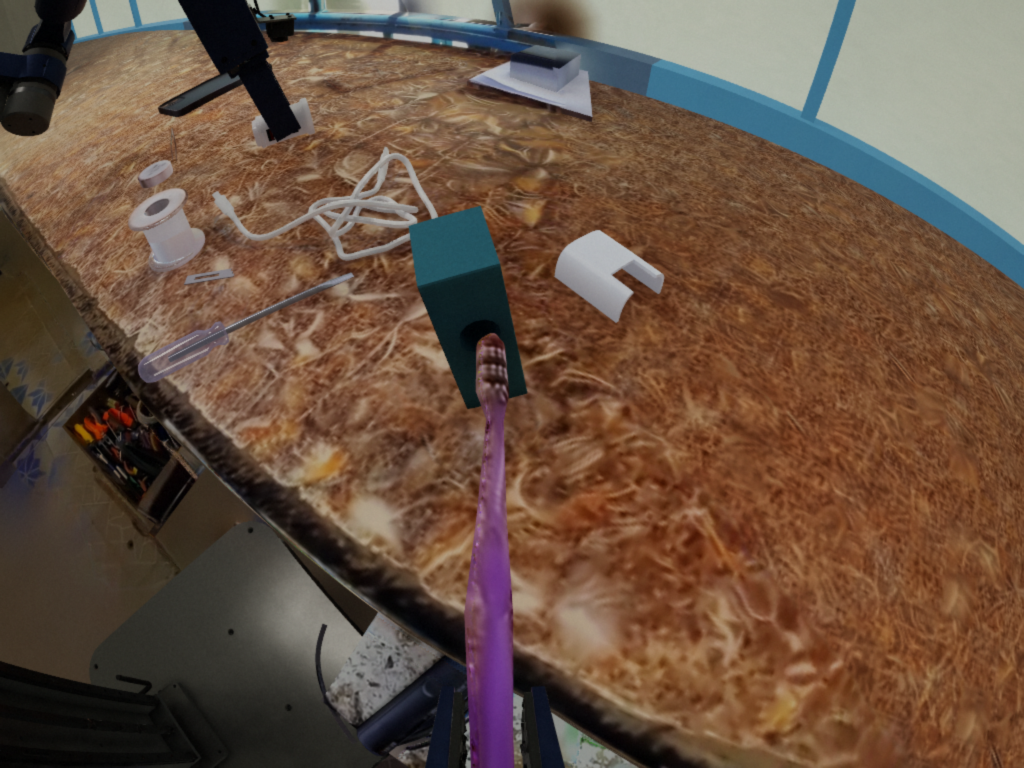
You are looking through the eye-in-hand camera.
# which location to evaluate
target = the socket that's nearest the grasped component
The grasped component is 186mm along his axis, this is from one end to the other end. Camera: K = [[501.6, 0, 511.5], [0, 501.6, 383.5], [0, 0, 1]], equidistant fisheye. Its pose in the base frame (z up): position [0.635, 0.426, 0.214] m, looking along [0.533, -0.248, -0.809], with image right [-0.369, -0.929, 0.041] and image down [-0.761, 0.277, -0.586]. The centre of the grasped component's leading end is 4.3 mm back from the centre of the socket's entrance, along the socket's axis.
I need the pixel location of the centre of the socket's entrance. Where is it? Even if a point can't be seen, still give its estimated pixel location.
(479, 336)
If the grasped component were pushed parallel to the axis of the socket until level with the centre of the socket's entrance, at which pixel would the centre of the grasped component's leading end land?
(488, 331)
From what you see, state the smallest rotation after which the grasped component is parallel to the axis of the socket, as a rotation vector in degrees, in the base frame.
[0, 2, 12]
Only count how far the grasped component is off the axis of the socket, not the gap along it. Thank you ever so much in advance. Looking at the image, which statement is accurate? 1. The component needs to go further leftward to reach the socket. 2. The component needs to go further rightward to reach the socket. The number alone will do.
1
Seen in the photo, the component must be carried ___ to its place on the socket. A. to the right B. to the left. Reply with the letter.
B
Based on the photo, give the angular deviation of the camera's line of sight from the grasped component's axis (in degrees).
51 degrees
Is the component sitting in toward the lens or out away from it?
in
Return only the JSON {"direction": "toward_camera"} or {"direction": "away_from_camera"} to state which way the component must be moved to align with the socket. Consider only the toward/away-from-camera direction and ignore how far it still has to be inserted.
{"direction": "away_from_camera"}
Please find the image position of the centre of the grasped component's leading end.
(491, 338)
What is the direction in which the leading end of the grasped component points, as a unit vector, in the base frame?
[0.94, -0.35, 0.03]
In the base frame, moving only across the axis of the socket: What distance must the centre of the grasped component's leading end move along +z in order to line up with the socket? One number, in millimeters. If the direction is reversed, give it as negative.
-2.4
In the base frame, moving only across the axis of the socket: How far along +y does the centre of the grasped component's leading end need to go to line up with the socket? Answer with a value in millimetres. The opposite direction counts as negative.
4.1
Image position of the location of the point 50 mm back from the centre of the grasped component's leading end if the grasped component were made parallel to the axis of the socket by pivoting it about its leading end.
(519, 443)
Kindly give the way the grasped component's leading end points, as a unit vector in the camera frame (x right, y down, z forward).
[-0.02, -0.83, 0.56]
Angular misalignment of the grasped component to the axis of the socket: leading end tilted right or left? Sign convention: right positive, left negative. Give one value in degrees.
12
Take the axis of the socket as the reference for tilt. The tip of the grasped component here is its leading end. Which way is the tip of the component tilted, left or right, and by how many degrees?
Right, 12 degrees
